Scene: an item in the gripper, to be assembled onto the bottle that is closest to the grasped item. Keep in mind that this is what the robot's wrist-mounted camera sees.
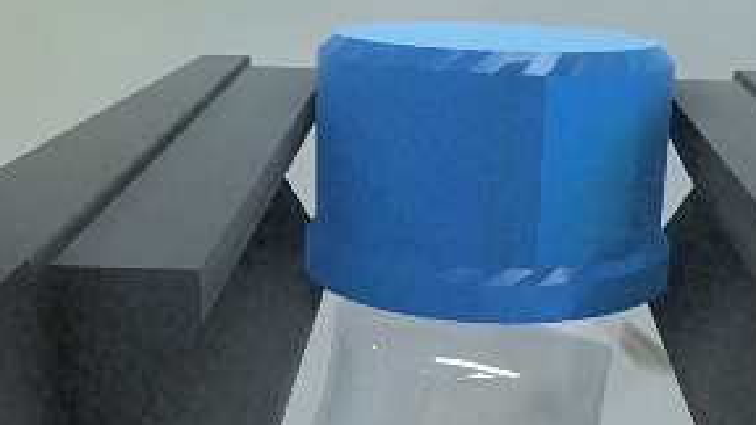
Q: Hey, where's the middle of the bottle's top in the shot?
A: [475, 323]

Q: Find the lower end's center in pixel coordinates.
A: [485, 265]

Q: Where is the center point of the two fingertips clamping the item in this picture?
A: [488, 181]

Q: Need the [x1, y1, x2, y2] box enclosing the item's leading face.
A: [305, 221, 667, 325]

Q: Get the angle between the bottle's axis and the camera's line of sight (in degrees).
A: 72°

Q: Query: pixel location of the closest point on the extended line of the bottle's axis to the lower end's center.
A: [484, 266]

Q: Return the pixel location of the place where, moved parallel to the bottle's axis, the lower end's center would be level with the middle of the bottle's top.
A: [476, 322]

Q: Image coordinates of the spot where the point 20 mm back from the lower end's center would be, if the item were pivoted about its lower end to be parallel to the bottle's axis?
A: [520, 47]

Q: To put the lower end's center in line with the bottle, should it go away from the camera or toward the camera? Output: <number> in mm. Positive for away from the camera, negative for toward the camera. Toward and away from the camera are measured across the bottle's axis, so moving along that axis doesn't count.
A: -0.5

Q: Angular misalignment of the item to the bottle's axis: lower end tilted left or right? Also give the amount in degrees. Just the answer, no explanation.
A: right, 6°

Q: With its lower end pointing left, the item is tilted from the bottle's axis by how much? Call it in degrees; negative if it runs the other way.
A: -6

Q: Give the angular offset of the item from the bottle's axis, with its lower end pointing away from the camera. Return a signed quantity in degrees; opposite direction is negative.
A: 1
